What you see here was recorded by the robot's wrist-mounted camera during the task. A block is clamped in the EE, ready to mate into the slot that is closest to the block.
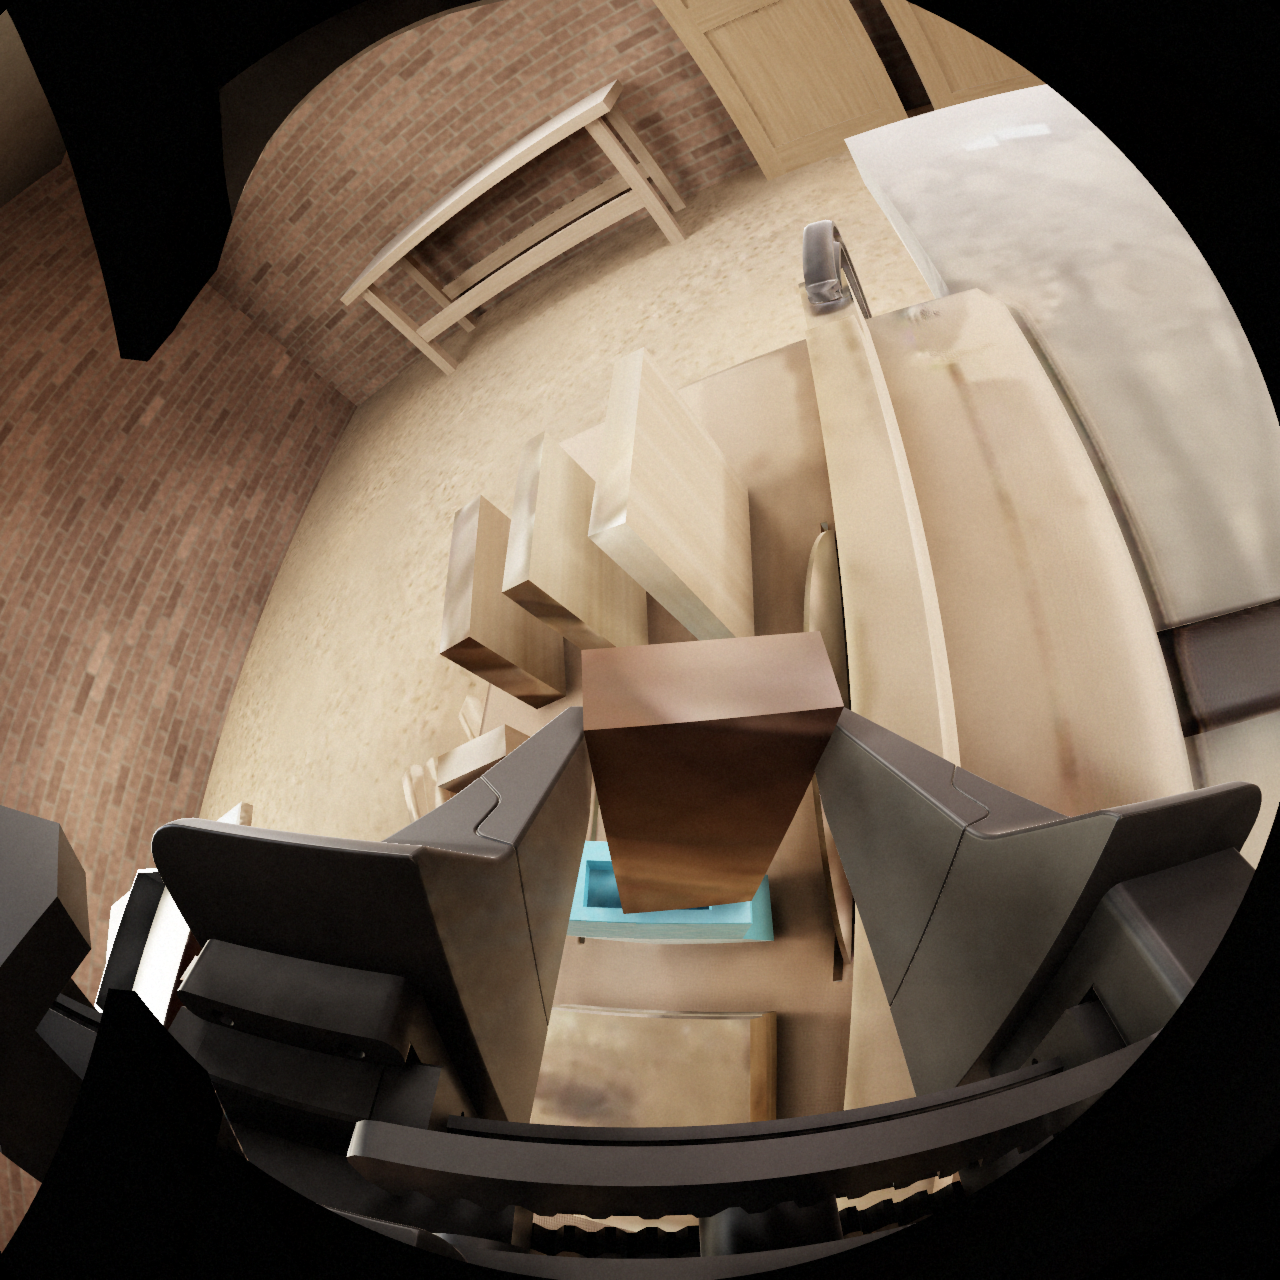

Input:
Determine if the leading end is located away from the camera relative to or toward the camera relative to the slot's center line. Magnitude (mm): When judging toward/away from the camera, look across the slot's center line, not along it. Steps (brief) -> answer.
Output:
Leading end at (685, 885), slot at (647, 885)
Gap along the axis ≈ 4.8 mm
Pushed straight in, it lands at (684, 889)
Its miss has a component of 2.7 px toward the camera
Scale that way ≈ 2.78 px/mm
Offset = 2.7 / 2.78 = 1.0 mm
=> toward, 1.0 mm
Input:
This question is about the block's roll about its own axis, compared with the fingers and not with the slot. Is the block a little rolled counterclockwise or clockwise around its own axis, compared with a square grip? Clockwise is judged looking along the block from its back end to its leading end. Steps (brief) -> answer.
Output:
Across its leading end, its midline runs from (621, 891) to (748, 878)
Square in the fingers, that would run from (621, 886) to (748, 882)
So it's rolled about 4° counterclockwise
=> counterclockwise
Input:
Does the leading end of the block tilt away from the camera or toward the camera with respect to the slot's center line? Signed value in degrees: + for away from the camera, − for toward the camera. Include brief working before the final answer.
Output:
Leading end at (685, 885)
50 mm back along its center line: (692, 831)
If it were straight, that would be at (692, 833)
The difference has a component of 1.7 px away from the camera
At about 3.58 px/mm, that's 1.7 / 3.58 = 0.5 mm
Its back end leans asin(0.5 / 50) = 1° that way, so its leading end points toward the camera
=> -1
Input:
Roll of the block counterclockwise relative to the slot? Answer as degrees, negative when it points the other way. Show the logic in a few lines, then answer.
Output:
Across its leading end, its midline runs from (621, 891) to (748, 878)
Matched to the slot, that would run from (621, 884) to (748, 885)
So it's rolled about 6° counterclockwise
=> 6
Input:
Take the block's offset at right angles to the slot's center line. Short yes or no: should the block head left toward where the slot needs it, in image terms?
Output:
Yes
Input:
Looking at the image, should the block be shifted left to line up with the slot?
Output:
Yes
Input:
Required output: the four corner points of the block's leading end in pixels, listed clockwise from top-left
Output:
(620, 868), (744, 856), (751, 900), (623, 914)
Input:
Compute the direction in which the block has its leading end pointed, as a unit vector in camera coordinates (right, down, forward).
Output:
[0.03, 0.63, 0.77]
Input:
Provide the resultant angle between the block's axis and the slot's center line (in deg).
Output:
1°
